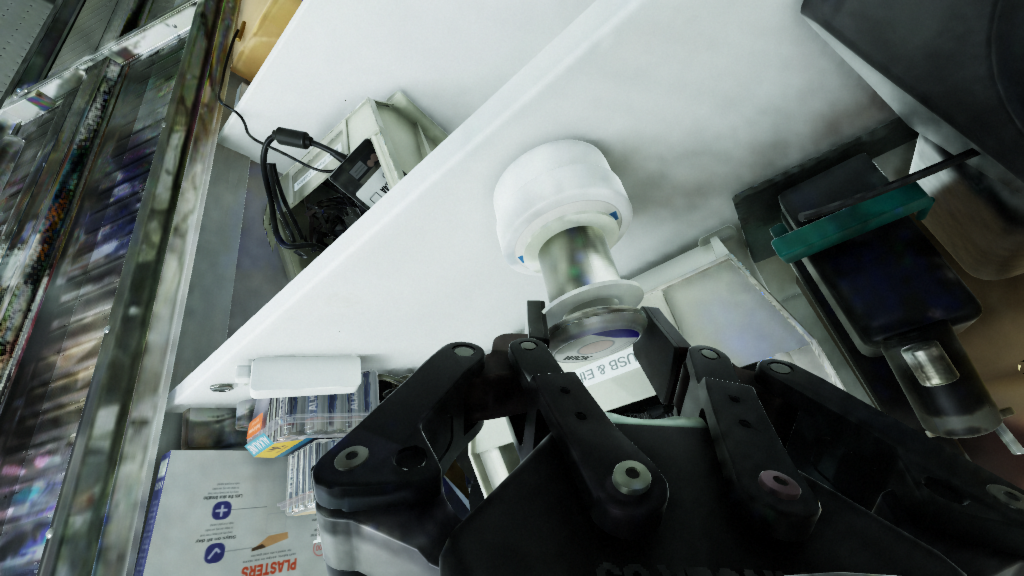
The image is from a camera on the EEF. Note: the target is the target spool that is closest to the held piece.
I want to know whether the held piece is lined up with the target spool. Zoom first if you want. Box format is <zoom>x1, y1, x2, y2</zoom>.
<zoom>500, 190, 730, 420</zoom>
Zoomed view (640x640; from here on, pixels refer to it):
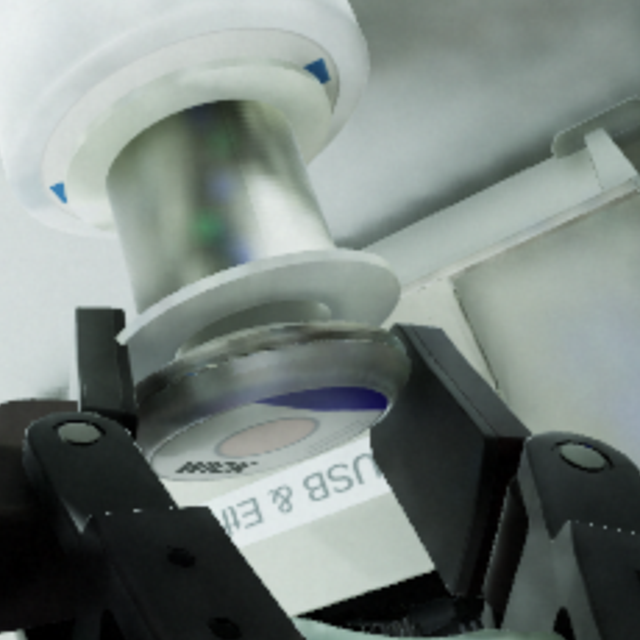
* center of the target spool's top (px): (254, 341)
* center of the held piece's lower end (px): (243, 365)
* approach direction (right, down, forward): [-0.20, -0.87, 0.46]
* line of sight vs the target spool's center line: 69.1 degrees
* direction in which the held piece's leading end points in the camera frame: [-0.20, -0.87, 0.46]
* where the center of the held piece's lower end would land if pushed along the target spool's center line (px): (242, 360)
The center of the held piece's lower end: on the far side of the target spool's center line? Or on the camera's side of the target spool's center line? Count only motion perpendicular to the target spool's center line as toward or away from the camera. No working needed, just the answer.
far side
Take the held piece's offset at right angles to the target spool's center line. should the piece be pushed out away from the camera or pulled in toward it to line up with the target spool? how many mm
pulled in toward the camera, 5.9 mm
